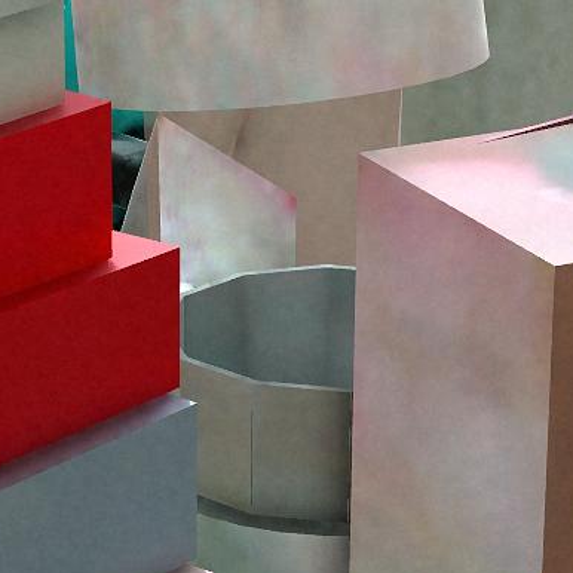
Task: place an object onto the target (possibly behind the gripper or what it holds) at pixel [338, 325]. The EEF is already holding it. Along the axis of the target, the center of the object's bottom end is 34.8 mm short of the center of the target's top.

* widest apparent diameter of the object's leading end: 410 px
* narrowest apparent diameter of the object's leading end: 58 px
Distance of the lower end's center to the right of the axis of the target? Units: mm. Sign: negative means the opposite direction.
-8.6
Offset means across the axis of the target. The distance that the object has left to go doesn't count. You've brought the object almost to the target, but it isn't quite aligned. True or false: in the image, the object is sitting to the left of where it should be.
True
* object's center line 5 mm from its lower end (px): [281, 41]
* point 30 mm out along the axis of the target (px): [342, 132]
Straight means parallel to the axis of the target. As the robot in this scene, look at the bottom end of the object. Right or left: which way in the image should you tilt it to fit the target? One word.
left
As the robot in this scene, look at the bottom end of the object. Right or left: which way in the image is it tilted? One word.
right
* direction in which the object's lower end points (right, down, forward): [0.10, 0.97, 0.21]
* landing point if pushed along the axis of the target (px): [281, 293]
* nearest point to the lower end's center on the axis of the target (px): [342, 101]
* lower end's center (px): [284, 74]
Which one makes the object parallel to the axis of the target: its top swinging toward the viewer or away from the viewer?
toward
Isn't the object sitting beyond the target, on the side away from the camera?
Yes
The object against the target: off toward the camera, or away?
away
